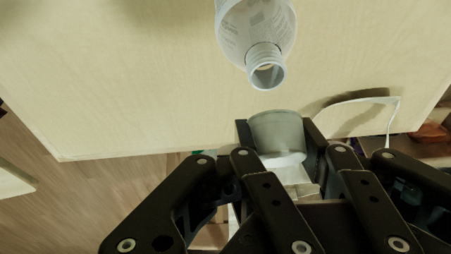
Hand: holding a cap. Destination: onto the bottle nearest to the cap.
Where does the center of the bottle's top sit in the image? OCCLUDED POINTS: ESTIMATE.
[267, 76]

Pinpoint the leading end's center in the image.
[273, 121]

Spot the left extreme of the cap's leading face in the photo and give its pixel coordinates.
[246, 125]

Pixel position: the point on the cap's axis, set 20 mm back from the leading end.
[277, 154]

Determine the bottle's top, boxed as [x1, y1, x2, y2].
[248, 61, 286, 90]

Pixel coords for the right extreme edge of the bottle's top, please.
[286, 71]

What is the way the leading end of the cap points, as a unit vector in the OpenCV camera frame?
[-0.04, -0.91, 0.40]

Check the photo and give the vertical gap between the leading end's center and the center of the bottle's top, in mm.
39.4 mm

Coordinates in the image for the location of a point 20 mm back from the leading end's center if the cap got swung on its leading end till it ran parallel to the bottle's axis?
[280, 149]

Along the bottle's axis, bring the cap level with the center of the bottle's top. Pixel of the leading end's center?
[263, 77]

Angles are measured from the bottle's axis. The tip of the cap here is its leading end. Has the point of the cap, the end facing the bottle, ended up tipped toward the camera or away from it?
Toward the camera

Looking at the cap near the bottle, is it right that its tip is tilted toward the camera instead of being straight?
Yes

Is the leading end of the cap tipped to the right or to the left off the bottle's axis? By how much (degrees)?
right, 6 degrees

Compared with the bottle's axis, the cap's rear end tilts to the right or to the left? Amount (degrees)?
left, 6 degrees
